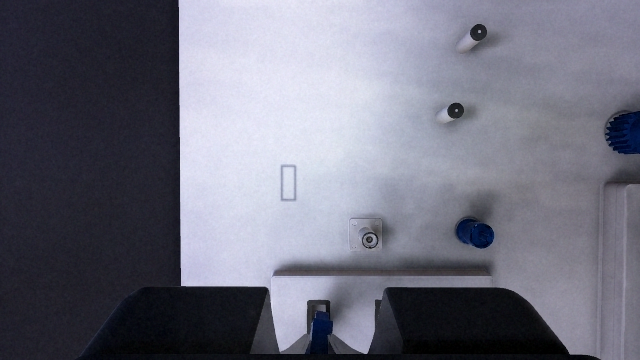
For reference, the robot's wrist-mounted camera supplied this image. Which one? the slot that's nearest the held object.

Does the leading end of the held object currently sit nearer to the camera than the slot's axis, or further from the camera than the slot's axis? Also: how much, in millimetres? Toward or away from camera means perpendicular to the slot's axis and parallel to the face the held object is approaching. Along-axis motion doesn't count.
Nearer, 0.6 mm
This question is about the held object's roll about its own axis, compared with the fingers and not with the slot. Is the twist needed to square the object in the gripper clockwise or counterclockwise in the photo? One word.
counterclockwise
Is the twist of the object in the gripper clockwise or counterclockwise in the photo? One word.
clockwise
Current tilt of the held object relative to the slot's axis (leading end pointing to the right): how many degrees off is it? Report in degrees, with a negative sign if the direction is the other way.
1
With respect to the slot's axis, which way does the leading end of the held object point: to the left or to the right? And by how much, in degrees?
Right, 1 degree
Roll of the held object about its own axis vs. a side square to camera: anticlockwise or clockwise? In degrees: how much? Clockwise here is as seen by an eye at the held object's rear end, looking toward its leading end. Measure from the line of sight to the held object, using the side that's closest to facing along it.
Clockwise, 10 degrees
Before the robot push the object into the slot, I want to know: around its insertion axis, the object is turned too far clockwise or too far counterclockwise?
Too far clockwise
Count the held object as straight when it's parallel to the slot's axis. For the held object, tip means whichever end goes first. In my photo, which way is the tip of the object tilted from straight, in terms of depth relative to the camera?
Toward the camera
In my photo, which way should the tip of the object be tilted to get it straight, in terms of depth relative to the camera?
Away from the camera
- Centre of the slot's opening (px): (318, 323)
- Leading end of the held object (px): (319, 328)
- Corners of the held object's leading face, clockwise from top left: (316, 310), (328, 312), (322, 346), (309, 343)
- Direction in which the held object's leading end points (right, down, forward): [0.00, -0.12, 0.99]
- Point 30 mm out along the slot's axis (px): (318, 355)
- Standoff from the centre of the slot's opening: 7.1 mm
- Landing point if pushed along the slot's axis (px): (319, 321)
